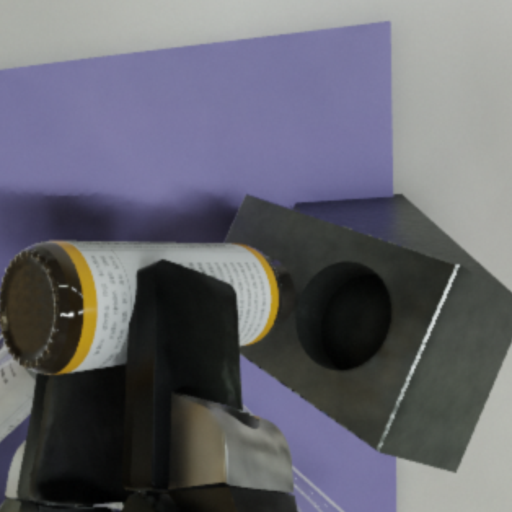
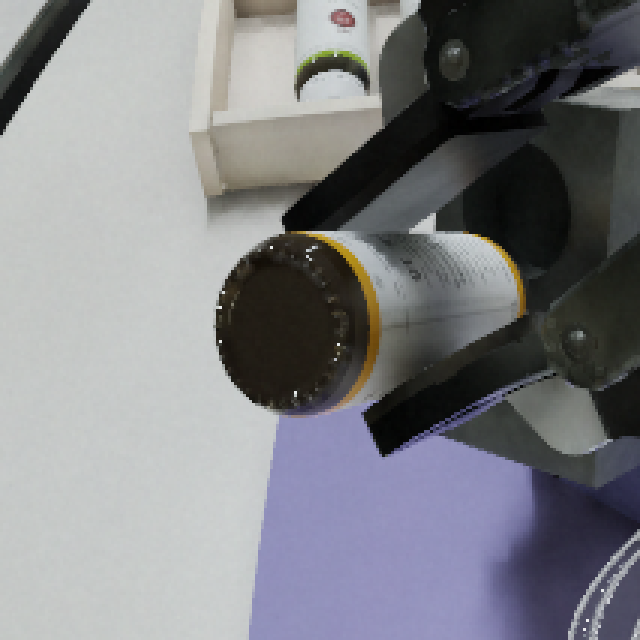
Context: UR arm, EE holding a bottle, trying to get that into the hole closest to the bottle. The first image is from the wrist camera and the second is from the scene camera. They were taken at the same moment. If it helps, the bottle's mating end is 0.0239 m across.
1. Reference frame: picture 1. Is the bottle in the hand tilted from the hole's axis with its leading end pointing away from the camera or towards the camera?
Away
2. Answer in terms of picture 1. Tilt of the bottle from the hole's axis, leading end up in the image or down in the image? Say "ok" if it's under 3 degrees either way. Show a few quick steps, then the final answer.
Leading end at (264, 292)
50 mm back along its center line: (112, 302)
If it were straight, that would be at (109, 225)
The difference has a component of 67.1 px down in the image
At about 4.87 px/mm, that's 67.1 / 4.87 = 13.8 mm
Its tail end leans asin(13.8 / 50) = 16° that way, so its leading end points up in the image
Answer: Up
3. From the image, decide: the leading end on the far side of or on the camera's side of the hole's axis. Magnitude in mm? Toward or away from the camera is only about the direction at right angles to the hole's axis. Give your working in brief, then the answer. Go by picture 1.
Picture 1: leading end at (264, 292), hole at (340, 314)
Picture 2: leading end at (485, 300), hole at (514, 210)
Let g be the gap along the axis, d the offset away from picture 1's camera, and s the offset downward in picture 1
s ≈ 2.5 mm
In picture 1 it looks 18.6 mm out along the axis: 0.61 g + 0.8 d - 0.01 s = 18.6
In picture 2 it looks 15.0 mm across the axis (down is positive): 0.97 d + 0.26 s = 15.0
Solving: g = 11.1 mm, d = 14.8 mm
Answer: Far side, 14.8 mm
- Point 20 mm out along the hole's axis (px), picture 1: (287, 290)
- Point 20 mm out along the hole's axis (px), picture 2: (443, 224)
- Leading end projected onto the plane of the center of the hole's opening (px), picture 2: (523, 289)
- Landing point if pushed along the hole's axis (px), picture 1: (292, 304)
